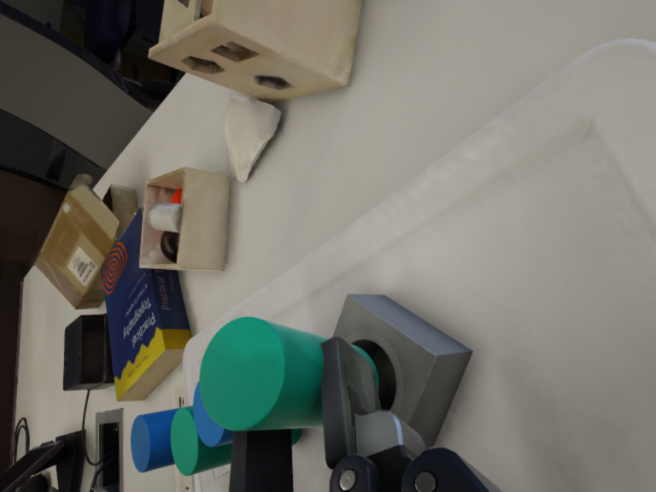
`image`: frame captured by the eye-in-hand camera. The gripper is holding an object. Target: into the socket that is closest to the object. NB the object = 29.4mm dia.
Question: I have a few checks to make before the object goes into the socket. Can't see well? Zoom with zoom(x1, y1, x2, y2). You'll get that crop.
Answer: zoom(80, 172, 400, 492)
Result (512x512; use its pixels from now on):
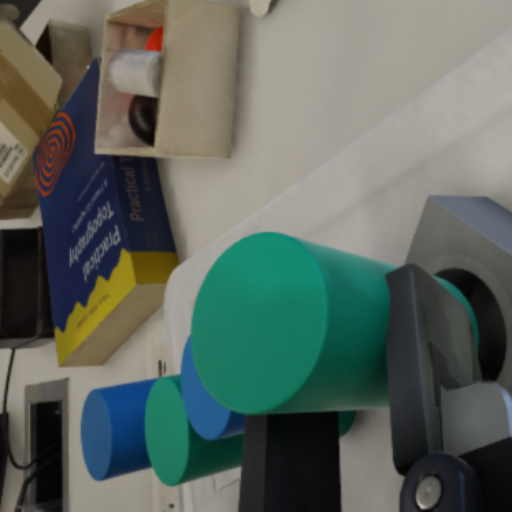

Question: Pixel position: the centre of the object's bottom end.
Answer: (421, 338)

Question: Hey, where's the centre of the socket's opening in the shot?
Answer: (457, 331)

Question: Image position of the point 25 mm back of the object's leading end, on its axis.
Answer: (364, 332)

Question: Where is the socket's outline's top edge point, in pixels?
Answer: (446, 268)

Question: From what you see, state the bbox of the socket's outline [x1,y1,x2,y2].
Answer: [413, 268, 506, 398]

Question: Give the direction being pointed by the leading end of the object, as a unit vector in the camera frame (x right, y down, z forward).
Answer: [0.50, 0.31, 0.81]

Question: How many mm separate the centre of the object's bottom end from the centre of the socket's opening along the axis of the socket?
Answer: 11.9 mm

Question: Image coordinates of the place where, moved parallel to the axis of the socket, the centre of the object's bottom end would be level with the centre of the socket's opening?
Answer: (456, 333)

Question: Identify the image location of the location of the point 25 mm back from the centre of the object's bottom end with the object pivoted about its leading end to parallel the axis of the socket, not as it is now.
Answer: (336, 352)

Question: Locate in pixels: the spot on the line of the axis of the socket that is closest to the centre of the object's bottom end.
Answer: (422, 337)

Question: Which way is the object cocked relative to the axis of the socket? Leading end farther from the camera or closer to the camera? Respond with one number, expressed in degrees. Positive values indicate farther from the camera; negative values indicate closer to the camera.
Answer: 19

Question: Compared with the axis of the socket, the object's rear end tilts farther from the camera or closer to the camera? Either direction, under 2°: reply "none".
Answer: closer

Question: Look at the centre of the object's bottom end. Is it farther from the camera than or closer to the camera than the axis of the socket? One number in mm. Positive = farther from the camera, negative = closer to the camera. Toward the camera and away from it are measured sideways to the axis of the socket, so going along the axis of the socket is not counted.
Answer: 0.3

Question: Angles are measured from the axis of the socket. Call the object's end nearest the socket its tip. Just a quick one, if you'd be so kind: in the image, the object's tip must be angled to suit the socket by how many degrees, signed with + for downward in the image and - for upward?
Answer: -7°
